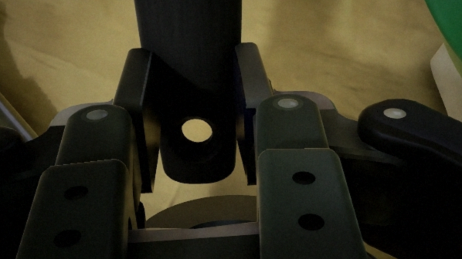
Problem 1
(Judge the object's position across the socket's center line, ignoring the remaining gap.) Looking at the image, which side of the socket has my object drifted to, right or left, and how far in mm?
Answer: Left, 8.0 mm
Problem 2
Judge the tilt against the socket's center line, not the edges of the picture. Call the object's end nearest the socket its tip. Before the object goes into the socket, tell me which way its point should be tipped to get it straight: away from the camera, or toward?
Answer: Toward
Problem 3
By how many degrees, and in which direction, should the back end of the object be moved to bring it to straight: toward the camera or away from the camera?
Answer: 5.5°, away from the camera
